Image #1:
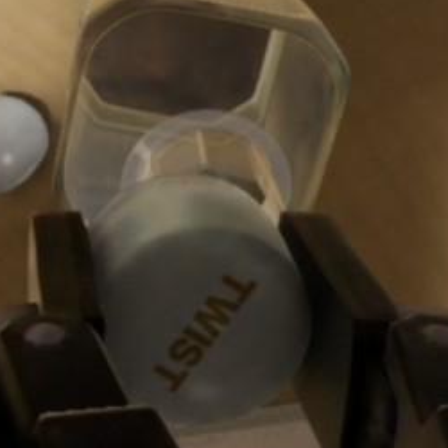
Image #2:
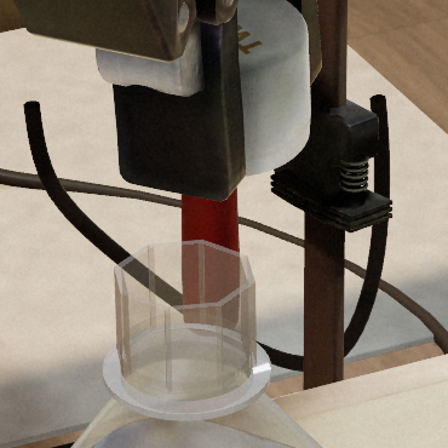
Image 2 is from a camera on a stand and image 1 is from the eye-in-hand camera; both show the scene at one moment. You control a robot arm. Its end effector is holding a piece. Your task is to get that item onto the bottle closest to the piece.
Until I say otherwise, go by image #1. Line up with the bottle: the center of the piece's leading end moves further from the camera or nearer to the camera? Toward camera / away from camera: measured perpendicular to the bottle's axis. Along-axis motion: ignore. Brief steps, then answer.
Image #1: leading end at (177, 272), bottle at (212, 231)
Image #2: leading end at (223, 126), bottle at (184, 274)
Let g be the gap along the axis, d the offset away from image #1's camera, and s the offset to the right in image #1
s ≈ -6.4 mm
In image #1 it looks 5.2 mm out along the axis: 0.4 g + 0.91 d + 0.04 s = 5.2
In image #2 it looks 26.4 mm out along the axis: 0.87 g + 0.12 d - 0.48 s = 26.4
Solving: g = 27.7 mm, d = -6.2 mm
=> further
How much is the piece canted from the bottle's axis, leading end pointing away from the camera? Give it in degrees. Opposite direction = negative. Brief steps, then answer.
If it were straight, the piece would be seen about 26° from end-on
It's seen about 23° from end-on
Its tail end leans 26 - 23 = 3° nearer to the camera, so its leading end points further from the camera
=> 3
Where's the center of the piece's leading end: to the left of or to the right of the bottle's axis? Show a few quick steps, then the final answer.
Leading end at (177, 272), bottle at (212, 231)
Gap along the axis ≈ 27.8 mm
Pushed straight on, it lands at (170, 203)
Its miss has a component of 37.2 px to the left
Scale that way ≈ 5.78 px/mm
Offset = 37.2 / 5.78 = 6.4 mm
=> left
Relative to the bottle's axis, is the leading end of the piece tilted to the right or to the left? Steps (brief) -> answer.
Leading end at (177, 272)
20 mm back along its center line: (198, 327)
If it were straight, that would be at (183, 337)
The difference has a component of 16.7 px to the right
At about 7.52 px/mm, that's 16.7 / 7.52 = 2.2 mm
Its tail end leans asin(2.2 / 20) = 6° that way, so its leading end points to the left
=> left
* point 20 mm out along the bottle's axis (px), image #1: (220, 282)
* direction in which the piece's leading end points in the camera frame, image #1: [0.00, -0.27, 0.96]
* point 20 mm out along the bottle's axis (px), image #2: (181, 177)
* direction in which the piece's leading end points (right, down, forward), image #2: [0.01, 0.79, 0.61]
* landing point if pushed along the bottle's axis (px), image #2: (225, 260)
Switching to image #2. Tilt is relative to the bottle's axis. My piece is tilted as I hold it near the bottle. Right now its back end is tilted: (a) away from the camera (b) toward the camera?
b
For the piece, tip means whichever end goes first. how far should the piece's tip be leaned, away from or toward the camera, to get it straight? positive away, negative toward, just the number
-7°
